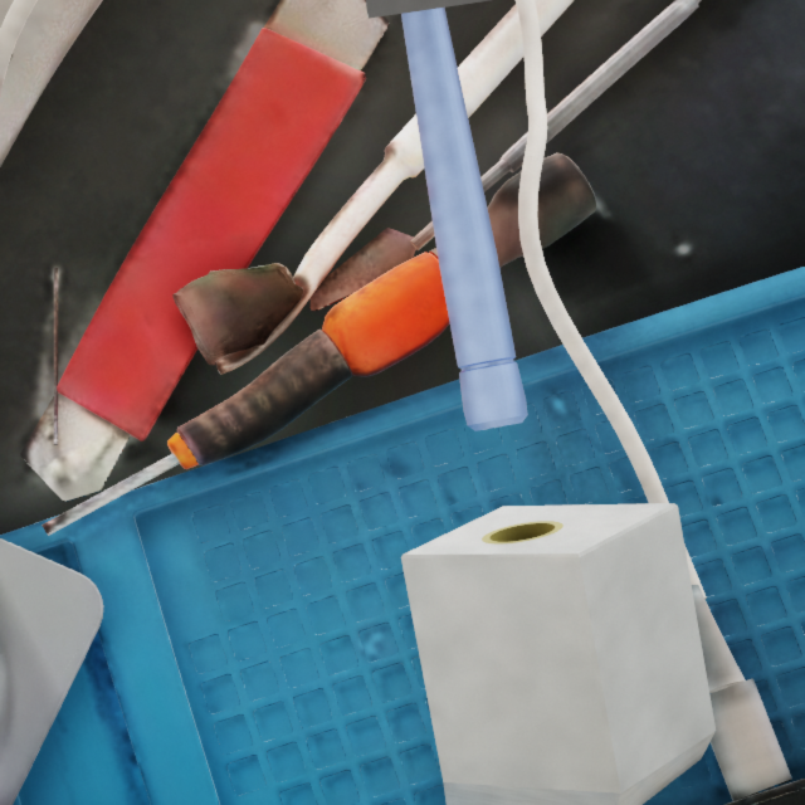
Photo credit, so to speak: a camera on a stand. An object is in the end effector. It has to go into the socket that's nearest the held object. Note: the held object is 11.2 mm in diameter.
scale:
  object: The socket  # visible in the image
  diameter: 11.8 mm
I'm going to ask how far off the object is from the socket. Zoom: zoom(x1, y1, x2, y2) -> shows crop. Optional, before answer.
zoom(300, 300, 730, 730)
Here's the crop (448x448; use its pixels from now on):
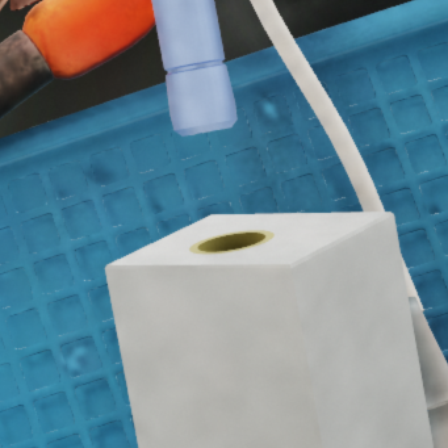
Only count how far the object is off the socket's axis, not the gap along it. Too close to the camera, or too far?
Too close.
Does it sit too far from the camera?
No.
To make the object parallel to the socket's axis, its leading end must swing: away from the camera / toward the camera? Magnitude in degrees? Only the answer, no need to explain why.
Away, 11°
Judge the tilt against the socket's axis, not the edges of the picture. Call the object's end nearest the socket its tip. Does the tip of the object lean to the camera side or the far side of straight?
It leans to the camera side, by 11°.
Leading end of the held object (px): [206, 132]
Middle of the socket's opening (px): [231, 242]
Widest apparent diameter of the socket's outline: 69 px
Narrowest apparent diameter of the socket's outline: 15 px
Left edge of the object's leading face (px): [175, 137]
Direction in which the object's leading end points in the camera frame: [0.18, 0.98, -0.02]
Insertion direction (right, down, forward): [0.18, 0.97, 0.17]
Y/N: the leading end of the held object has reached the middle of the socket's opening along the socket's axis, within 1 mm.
No
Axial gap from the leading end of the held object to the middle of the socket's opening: 20.2 mm
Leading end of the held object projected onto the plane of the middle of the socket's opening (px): [227, 247]
